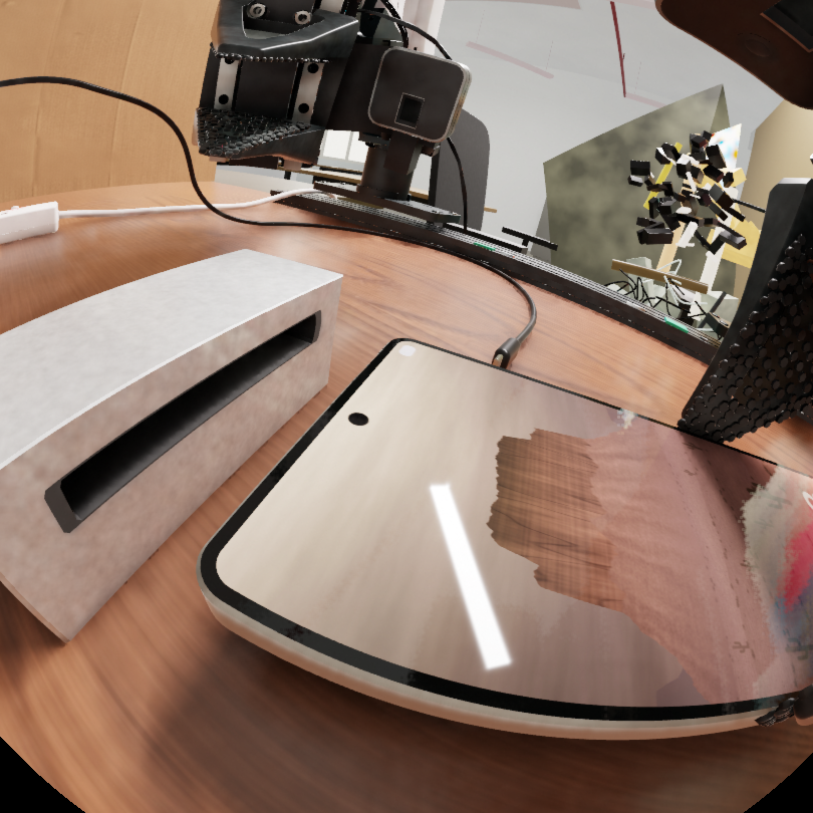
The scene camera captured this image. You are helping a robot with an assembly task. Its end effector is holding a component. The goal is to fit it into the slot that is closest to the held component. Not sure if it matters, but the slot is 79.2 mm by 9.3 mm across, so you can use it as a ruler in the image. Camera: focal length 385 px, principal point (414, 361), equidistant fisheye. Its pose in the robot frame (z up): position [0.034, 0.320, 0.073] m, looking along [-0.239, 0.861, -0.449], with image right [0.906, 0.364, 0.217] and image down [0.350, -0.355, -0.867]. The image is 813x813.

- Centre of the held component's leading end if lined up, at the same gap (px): (321, 434)
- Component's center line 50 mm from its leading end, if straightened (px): (586, 516)

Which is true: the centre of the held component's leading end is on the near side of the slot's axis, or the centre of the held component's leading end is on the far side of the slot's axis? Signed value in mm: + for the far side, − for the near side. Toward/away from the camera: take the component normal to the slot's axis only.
-1.3
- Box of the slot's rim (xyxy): [57, 313, 316, 523]

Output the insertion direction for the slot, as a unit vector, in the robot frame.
[-1.00, -0.08, 0.00]
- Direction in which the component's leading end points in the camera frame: [-0.94, -0.31, 0.16]
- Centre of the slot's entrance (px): (221, 389)

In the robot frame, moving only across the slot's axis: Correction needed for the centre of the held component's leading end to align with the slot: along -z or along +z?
-z

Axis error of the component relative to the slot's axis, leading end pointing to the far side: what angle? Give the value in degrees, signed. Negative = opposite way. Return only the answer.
-0.4
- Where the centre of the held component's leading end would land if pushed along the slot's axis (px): (222, 379)
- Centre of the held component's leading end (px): (323, 424)
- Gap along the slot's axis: 24.2 mm

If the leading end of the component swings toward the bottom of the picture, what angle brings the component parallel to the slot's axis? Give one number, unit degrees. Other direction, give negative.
-0.7

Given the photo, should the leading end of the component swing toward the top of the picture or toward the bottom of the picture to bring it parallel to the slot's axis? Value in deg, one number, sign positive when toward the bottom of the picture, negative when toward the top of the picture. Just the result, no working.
-0.7
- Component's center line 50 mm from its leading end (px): (586, 513)

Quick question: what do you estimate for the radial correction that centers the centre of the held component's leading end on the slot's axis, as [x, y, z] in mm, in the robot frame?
[0.0, -0.3, -2.3]
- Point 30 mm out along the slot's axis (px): (349, 446)
